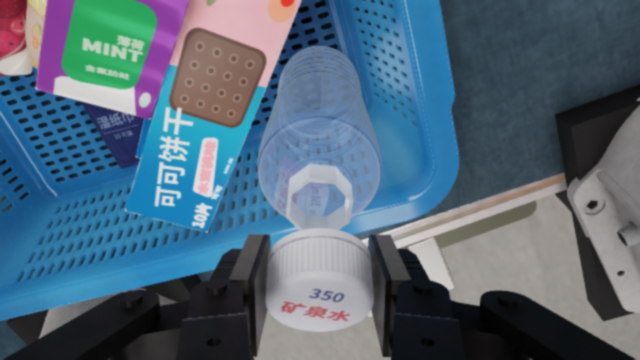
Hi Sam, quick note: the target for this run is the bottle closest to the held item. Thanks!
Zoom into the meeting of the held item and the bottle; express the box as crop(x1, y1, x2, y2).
crop(210, 80, 430, 300)
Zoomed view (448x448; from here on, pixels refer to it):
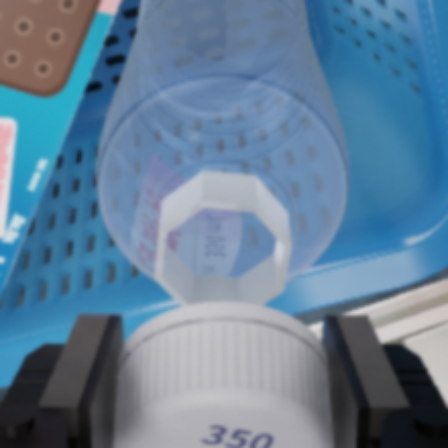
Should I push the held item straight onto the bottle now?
No. Tilt the held item's rear end 17° toward the camera, pivoting on its leading end. Shift the held item 2.3 mm away from the camera. Then push it straight on.
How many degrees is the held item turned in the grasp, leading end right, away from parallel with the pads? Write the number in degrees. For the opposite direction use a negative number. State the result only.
0
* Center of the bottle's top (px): (222, 261)
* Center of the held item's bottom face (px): (222, 366)
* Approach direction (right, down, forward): [0.00, -0.46, 0.89]
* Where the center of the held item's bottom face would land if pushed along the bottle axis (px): (222, 251)
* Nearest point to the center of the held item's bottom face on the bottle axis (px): (223, 378)
